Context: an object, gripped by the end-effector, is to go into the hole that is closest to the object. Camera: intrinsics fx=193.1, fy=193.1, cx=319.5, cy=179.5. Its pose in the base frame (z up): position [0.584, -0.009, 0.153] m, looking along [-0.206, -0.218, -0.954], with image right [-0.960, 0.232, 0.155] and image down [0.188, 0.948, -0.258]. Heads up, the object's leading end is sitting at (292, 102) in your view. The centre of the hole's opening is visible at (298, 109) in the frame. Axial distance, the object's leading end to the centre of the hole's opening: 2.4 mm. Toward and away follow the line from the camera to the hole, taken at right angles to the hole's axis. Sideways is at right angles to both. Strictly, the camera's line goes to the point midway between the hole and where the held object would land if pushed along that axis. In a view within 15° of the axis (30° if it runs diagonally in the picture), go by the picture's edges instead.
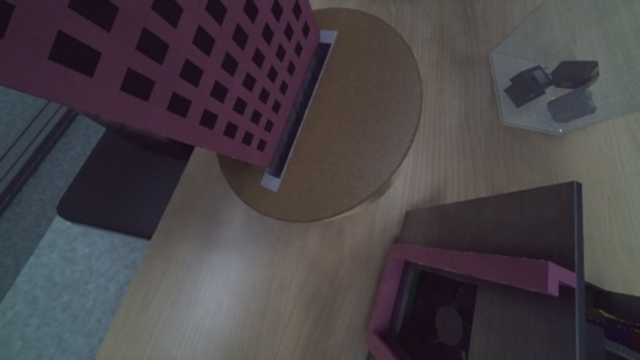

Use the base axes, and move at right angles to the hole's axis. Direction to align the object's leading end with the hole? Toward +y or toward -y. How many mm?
2.4 mm +y
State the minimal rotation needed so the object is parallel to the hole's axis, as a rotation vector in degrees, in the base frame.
[1, 1, 0]
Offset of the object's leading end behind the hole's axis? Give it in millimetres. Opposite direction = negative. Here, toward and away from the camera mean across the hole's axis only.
2.7
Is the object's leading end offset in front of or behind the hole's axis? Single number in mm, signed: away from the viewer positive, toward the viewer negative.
2.7
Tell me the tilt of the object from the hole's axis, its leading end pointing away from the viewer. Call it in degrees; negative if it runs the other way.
1
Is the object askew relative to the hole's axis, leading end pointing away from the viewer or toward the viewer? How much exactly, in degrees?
1° away
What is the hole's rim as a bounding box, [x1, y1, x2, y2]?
[265, 41, 332, 179]
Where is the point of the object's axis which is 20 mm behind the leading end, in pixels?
(262, 69)
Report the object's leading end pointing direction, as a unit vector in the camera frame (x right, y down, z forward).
[0.31, 0.12, 0.94]
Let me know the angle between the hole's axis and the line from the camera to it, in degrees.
37
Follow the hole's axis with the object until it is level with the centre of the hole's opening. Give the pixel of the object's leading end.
(294, 105)
